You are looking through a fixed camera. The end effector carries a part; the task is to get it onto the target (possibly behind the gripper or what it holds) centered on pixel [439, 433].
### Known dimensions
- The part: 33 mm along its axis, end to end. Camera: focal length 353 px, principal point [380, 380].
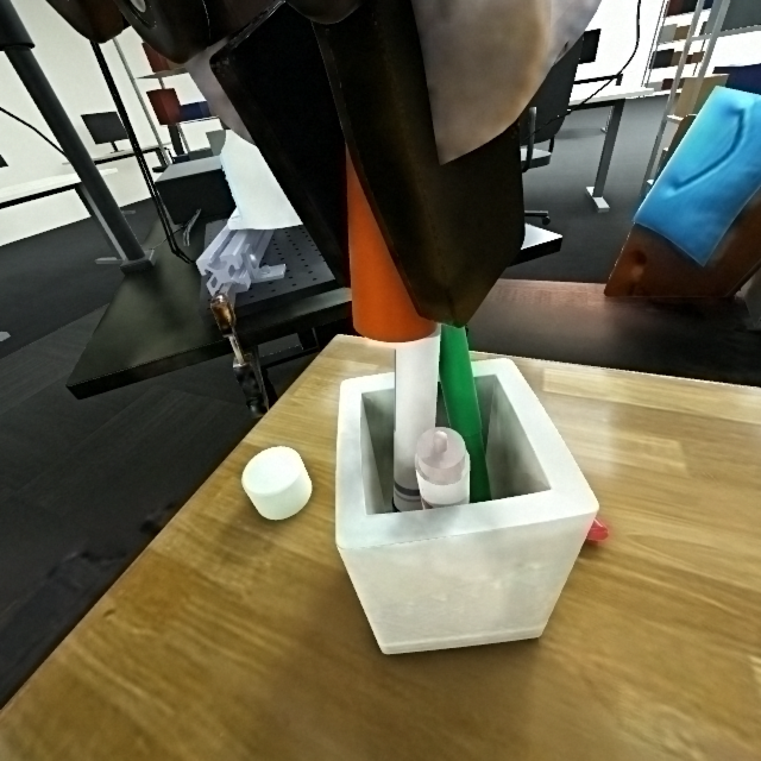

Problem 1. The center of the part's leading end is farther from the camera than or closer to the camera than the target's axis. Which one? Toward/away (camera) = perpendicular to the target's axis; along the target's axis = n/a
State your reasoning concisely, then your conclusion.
Lower end at [395, 324], target at [439, 433]
Gap along the axis ≈ 30.3 mm
Pushed straight on, it lands at [408, 432]
Its miss has a component of 2.9 px farther from the camera
Scale that way ≈ 3.15 px/mm
Offset = 2.9 / 3.15 = 0.9 mm
So: Farther
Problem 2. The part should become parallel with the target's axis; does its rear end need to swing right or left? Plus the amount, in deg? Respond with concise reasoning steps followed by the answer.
Lower end at [395, 324]
10 mm back along its center line: [396, 270]
If it were straight, that would be at [389, 273]
The difference has a component of 6.4 px right
At about 5.85 px/mm, that's 6.4 / 5.85 = 1.1 mm
Its rear end leans asin(1.1 / 10) = 6° that way, so its lower end points left
So: 6° left
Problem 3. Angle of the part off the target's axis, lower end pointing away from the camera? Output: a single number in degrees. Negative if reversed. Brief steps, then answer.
If it were straight, the part would be seen about 60° from end-on
It's seen about 66° from end-on
Its rear end leans 66 - 60 = 6° farther from the camera, so its lower end points closer to the camera
So: -6
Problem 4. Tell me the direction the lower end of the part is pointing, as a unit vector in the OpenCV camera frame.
[0.01, 0.84, 0.55]
